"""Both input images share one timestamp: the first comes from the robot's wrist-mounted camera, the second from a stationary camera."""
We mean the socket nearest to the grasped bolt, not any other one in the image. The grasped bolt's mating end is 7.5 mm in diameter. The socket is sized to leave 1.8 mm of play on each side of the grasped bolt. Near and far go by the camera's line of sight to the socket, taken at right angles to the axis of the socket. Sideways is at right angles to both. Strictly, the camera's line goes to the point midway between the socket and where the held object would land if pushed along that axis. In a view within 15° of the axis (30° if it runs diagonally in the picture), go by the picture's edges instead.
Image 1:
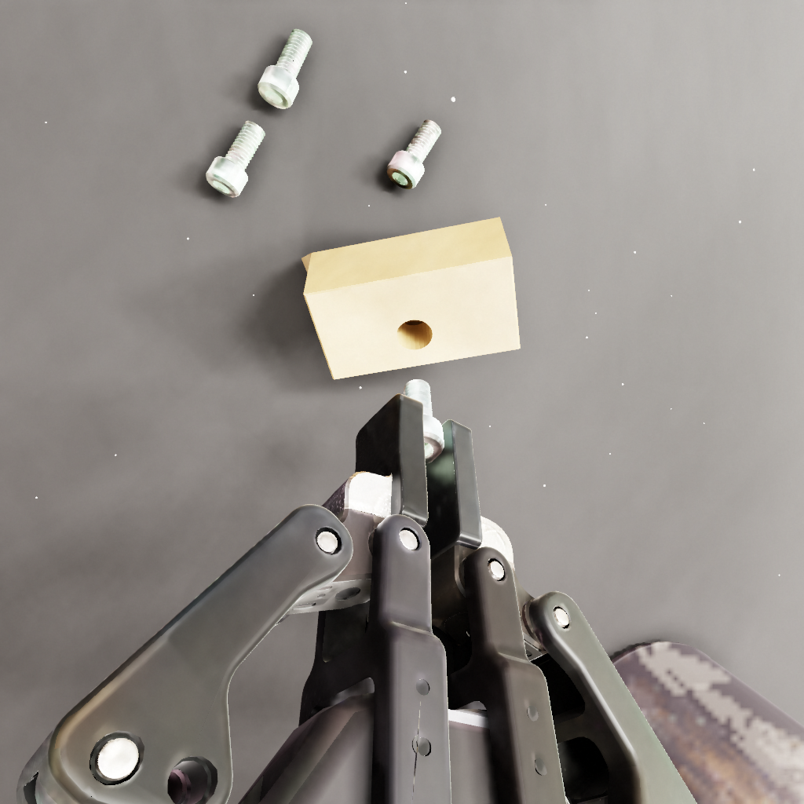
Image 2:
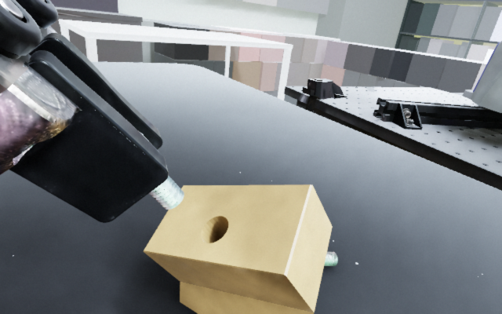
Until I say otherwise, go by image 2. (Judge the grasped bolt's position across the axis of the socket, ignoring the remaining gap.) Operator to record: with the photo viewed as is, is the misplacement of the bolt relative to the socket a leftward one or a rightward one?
Leftward

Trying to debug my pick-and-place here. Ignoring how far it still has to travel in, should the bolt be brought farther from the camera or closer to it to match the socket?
Farther

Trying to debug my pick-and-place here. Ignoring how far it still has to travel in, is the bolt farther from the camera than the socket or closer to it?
Closer

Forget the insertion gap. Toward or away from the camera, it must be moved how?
Away from the camera
